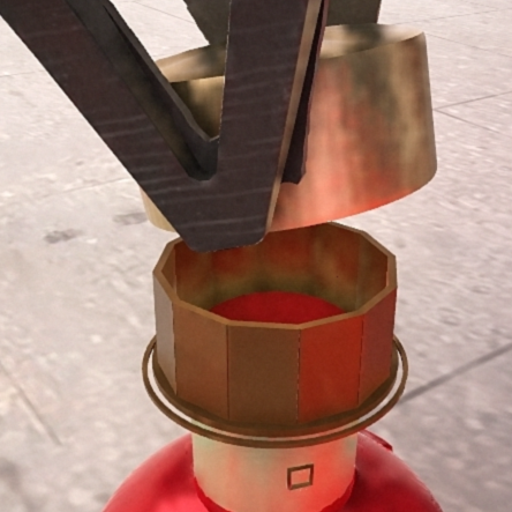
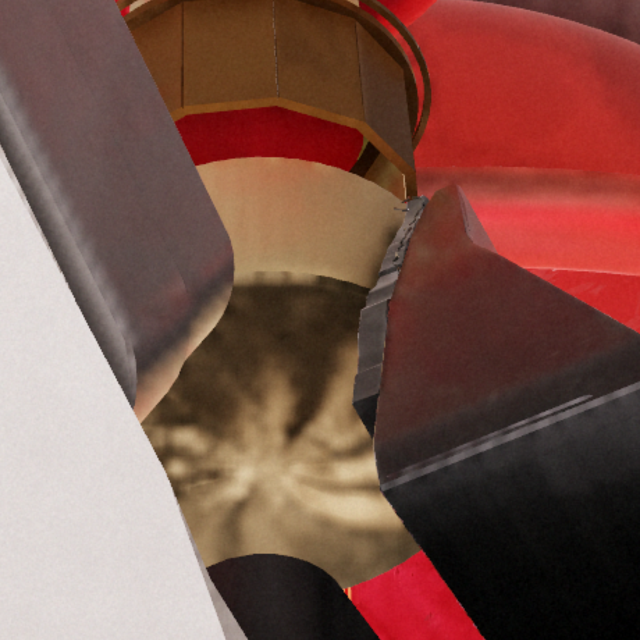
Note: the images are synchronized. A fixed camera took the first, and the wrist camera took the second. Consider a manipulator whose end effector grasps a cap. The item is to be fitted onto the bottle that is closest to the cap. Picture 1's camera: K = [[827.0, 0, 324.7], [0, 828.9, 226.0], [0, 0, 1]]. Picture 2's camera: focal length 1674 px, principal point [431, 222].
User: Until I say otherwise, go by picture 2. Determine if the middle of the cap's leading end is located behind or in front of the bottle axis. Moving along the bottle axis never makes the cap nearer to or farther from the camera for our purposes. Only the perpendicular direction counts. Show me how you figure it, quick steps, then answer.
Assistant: Picture 2: leading end at [262, 322], bottle at [253, 218]
Picture 1: leading end at [292, 188], bottle at [277, 263]
Let g be the gap along the axis, d the offset away from picture 2's camera, and s the offset to the right in picture 2
s ≈ 0.7 mm
In picture 2 it looks 12.3 mm out along the axis: 0.75 g + 0.66 d = 12.3
In picture 1 it looks 12.1 mm out along the axis: 0.88 g - 0.31 d + 0.35 s = 12.1
Solving: g = 14.3 mm, d = 2.4 mm
=> Behind
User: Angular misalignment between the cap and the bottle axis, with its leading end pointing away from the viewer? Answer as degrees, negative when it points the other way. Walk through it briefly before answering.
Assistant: Leading end at [262, 322]
20 mm back along its center line: [265, 437]
If it were straight, that would be at [267, 466]
The difference has a component of 24.0 px toward the viewer
At about 5.07 px/mm, that's 24.0 / 5.07 = 4.7 mm
Its tail end leans asin(4.7 / 20) = 14° that way, so its leading end points away from the viewer
=> 14
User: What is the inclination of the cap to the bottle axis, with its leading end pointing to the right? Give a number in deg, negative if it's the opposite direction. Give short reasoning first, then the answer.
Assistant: Leading end at [262, 322]
20 mm back along its center line: [265, 437]
If it were straight, that would be at [267, 466]
The difference has a component of 0.9 px to the left
At about 9.18 px/mm, that's 0.9 / 9.18 = 0.1 mm
Its tail end leans asin(0.1 / 20) = 0° that way
=> 0
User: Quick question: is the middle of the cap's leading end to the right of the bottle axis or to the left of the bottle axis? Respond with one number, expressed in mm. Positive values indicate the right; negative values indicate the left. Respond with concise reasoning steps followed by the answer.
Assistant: Leading end at [262, 322], bottle at [253, 218]
Gap along the axis ≈ 14.3 mm
Pushed straight on, it lands at [259, 231]
Its miss has a component of 5.6 px to the right
Scale that way ≈ 8.15 px/mm
Offset = 5.6 / 8.15 = 0.7 mm
=> 0.7
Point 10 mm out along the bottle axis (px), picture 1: [278, 209]
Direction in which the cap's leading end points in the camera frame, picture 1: [0.16, 0.95, 0.29]
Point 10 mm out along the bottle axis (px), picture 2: [255, 282]
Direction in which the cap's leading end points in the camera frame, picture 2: [-0.10, -0.58, 0.81]
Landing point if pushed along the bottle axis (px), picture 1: [291, 266]
